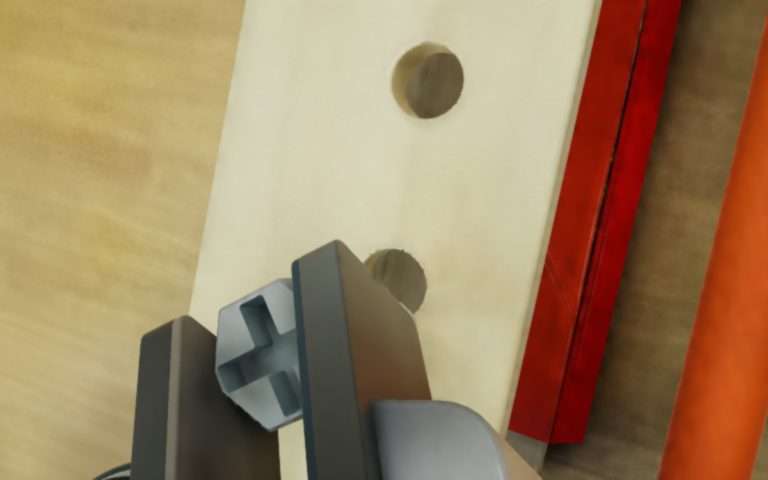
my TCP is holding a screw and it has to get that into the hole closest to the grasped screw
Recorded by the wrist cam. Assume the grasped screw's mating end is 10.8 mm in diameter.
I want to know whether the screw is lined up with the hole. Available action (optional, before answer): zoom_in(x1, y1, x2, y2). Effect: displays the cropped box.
zoom_in(280, 190, 550, 460)
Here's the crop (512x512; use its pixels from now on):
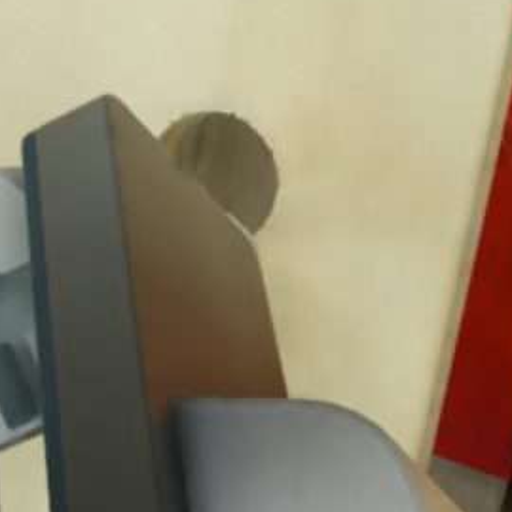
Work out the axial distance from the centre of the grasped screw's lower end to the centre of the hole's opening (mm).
7.7 mm
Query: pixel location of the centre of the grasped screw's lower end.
[226, 258]
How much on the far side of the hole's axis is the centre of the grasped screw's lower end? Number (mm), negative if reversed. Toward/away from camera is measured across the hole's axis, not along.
-1.8
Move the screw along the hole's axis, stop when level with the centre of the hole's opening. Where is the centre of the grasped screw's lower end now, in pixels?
[249, 248]
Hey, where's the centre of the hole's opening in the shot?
[209, 180]
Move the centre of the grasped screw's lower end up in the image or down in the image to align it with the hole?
up
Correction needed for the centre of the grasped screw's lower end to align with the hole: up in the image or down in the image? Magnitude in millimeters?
up, 7.9 mm
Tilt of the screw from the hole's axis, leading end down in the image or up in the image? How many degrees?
down, 3°
